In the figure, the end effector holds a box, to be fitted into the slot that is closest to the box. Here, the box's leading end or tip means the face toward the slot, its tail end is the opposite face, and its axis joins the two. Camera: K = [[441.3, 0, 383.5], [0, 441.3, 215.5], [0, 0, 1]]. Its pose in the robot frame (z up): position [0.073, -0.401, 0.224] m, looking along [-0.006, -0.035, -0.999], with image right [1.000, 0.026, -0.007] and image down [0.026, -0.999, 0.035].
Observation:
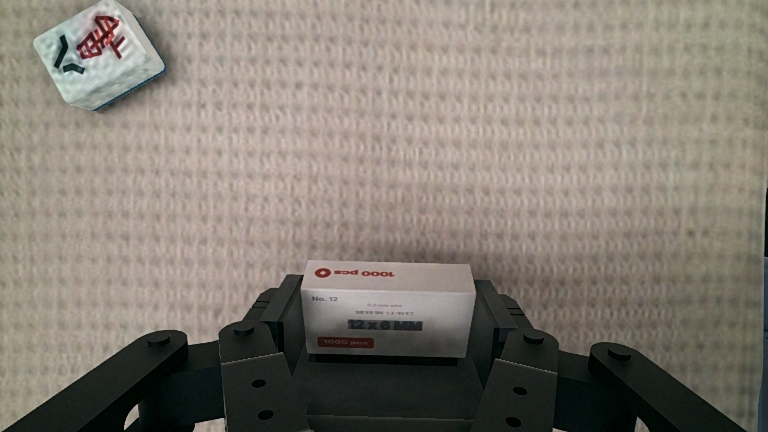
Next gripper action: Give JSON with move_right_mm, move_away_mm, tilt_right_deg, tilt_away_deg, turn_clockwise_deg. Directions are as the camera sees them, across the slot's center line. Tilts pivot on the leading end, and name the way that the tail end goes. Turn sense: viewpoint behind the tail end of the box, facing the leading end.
{"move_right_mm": 0.2, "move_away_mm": 3.5, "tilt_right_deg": 0, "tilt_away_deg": 16, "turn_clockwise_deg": 0}

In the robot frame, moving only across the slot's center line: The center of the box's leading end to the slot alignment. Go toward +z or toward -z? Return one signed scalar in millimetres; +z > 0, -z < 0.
-3

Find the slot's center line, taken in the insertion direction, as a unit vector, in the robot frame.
[0.00, -0.97, -0.25]

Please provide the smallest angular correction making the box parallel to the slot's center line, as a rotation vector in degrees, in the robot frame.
[-16, 0, 0]

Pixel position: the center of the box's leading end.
(386, 339)

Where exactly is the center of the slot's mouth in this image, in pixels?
(386, 351)

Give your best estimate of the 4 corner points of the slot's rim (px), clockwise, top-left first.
(314, 337), (458, 341), (465, 366), (307, 362)

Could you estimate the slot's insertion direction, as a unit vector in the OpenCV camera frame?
[-0.02, 0.96, 0.28]

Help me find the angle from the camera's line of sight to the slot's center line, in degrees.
57°

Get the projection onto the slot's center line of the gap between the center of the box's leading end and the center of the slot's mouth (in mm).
7 mm

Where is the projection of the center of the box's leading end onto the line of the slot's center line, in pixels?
(387, 334)

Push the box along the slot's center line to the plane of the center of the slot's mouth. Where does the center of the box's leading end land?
(385, 356)

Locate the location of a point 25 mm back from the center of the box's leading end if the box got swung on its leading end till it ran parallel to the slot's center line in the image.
(388, 276)

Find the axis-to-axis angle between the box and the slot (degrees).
16°
